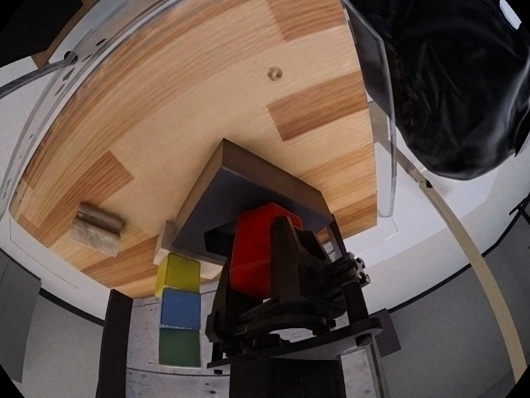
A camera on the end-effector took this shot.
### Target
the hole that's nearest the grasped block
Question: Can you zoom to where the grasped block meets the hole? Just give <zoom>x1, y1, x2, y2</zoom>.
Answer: <zoom>150, 120, 370, 340</zoom>
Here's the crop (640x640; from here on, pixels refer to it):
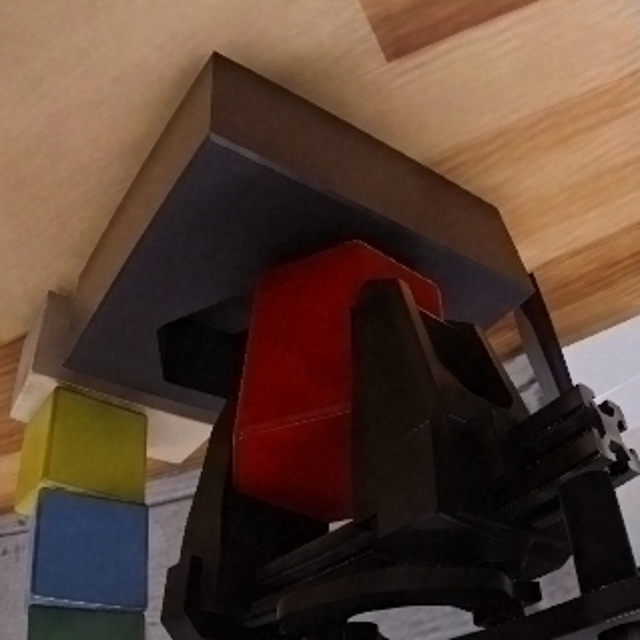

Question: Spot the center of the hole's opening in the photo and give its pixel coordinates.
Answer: (238, 354)

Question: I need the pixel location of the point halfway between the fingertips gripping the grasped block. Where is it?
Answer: (333, 368)

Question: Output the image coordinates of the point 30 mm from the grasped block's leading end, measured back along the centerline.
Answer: (344, 429)

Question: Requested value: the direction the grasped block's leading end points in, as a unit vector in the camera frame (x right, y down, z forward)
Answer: [0.01, -0.61, 0.79]

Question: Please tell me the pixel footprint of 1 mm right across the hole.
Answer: 4.0

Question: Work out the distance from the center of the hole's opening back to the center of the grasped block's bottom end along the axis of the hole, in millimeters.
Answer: 6.9 mm

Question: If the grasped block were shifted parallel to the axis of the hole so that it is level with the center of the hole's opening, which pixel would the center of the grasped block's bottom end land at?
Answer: (339, 290)

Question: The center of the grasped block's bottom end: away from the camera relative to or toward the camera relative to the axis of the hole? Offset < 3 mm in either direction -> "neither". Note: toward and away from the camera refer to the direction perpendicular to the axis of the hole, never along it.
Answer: Toward

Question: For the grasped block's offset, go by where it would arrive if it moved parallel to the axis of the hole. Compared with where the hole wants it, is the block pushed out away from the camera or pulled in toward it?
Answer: Pulled in

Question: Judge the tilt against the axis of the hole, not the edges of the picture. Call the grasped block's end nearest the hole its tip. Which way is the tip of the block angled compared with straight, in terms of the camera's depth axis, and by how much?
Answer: Away from the camera, 5°

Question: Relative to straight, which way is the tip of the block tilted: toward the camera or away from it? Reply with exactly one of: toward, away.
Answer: away

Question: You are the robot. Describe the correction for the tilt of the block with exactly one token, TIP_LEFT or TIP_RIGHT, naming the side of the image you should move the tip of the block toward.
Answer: TIP_LEFT

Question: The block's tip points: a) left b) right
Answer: b

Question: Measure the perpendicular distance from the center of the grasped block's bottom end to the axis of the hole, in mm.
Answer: 32.4 mm
